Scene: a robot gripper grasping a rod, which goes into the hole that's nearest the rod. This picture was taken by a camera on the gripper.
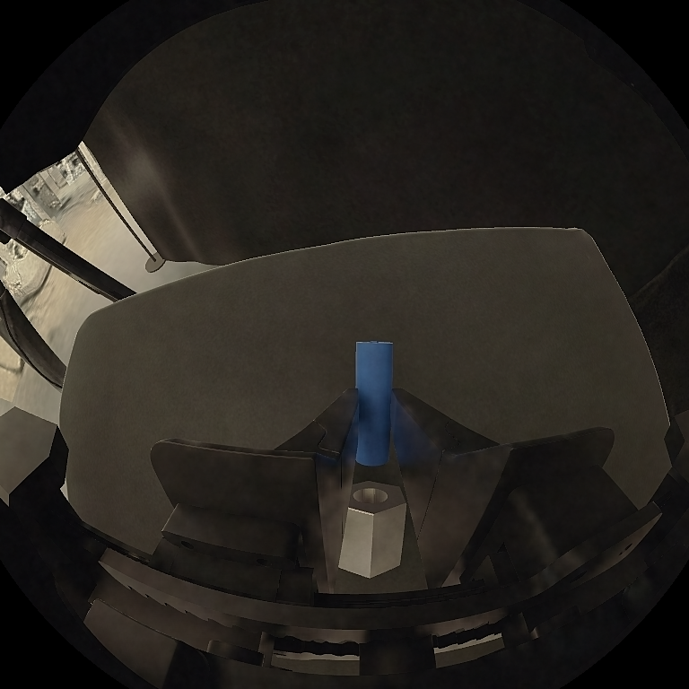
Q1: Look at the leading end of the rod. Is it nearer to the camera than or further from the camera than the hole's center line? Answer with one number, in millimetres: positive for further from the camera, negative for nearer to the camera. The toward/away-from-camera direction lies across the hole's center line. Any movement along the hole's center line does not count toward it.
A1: -9.2
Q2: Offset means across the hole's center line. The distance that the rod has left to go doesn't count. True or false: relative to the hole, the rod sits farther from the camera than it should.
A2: False
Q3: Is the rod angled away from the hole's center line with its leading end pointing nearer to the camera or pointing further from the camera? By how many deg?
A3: 6° further
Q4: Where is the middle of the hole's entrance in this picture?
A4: (370, 495)
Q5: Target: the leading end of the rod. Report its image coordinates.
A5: (372, 460)
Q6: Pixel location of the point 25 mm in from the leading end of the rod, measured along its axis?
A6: (373, 405)
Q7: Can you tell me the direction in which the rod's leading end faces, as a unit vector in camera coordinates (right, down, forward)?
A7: [0.00, 1.00, 0.05]
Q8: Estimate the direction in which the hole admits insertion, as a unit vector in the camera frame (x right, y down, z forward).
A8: [-0.01, 1.00, -0.06]
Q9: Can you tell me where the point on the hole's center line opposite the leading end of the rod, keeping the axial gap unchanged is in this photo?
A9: (372, 453)
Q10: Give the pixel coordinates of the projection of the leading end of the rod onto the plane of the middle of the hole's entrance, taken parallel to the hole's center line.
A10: (370, 504)
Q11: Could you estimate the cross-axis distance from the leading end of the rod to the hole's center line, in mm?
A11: 9.2
